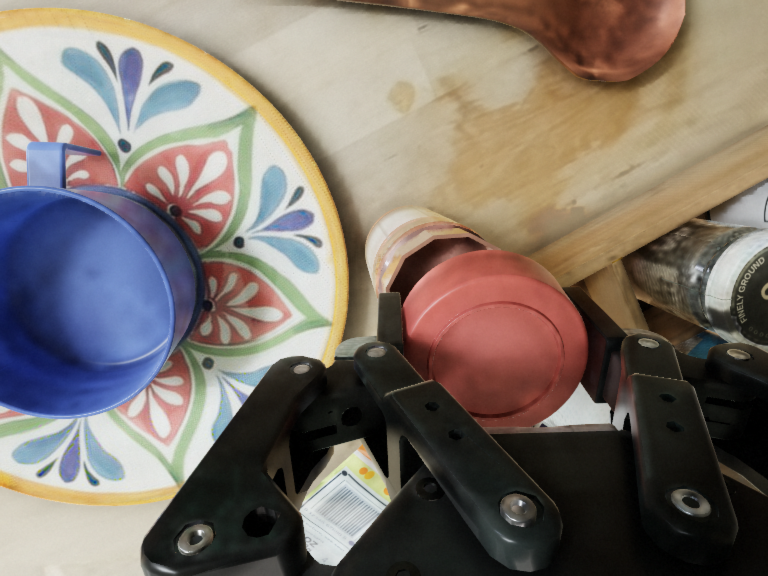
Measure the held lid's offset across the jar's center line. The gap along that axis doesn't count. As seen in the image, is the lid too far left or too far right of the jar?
Too far right

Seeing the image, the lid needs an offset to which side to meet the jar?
The left

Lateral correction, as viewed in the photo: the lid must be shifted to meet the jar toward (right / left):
Left

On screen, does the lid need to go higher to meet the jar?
Yes

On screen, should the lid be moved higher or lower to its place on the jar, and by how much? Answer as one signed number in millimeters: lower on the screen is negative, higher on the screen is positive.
+5.7 mm

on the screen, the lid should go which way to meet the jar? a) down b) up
b

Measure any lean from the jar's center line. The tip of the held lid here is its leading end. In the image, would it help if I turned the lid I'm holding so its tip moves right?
No

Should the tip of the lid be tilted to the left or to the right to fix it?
The tip should be tilted to the left.

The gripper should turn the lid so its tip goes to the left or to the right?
So the tip goes to the left.

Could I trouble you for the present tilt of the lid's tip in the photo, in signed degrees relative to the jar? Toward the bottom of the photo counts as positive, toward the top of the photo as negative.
-10°
